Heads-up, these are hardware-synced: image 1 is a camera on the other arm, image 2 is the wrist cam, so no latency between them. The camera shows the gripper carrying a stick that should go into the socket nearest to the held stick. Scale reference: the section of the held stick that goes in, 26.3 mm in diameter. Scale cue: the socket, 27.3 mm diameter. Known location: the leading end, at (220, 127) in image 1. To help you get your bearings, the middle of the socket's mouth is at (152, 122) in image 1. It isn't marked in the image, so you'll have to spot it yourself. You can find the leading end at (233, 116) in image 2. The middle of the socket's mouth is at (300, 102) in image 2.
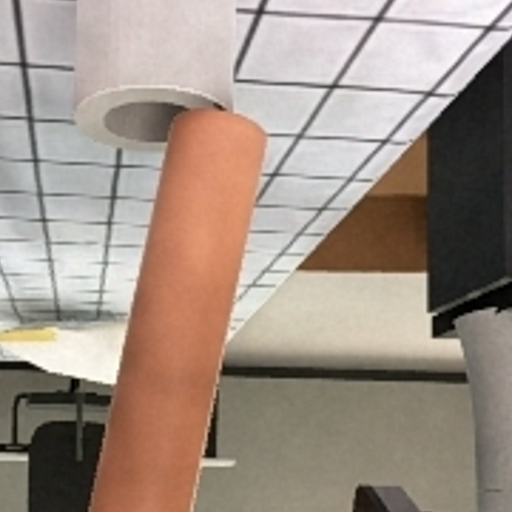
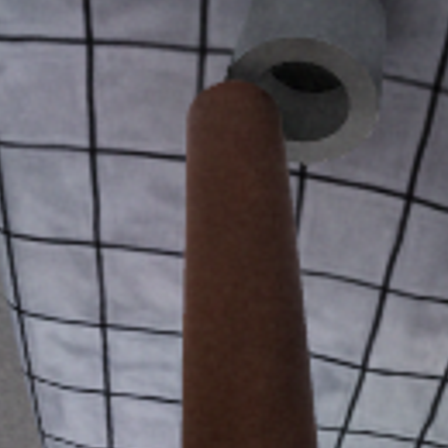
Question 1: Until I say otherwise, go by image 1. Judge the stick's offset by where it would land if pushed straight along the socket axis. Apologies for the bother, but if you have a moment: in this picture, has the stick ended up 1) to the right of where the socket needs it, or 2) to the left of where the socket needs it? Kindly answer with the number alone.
1

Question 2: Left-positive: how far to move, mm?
18 mm

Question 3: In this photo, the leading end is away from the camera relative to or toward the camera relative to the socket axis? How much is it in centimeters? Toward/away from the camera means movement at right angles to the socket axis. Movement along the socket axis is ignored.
toward, 0.4 cm

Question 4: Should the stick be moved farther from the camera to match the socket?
Yes

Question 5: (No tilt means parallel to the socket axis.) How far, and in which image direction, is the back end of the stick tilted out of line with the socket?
10° to the left
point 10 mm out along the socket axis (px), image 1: (151, 158)
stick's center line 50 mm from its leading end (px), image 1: (183, 309)
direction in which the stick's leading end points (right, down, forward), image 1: [0.20, -0.98, 0.07]
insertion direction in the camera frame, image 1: [0.03, -1.00, 0.09]
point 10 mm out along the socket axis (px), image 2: (296, 120)
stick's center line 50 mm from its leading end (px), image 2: (237, 221)
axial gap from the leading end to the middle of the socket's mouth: 0.3 cm
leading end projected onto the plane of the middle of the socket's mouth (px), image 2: (235, 111)
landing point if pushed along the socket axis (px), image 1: (220, 117)

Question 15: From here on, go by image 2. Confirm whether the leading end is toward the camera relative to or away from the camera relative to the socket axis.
away
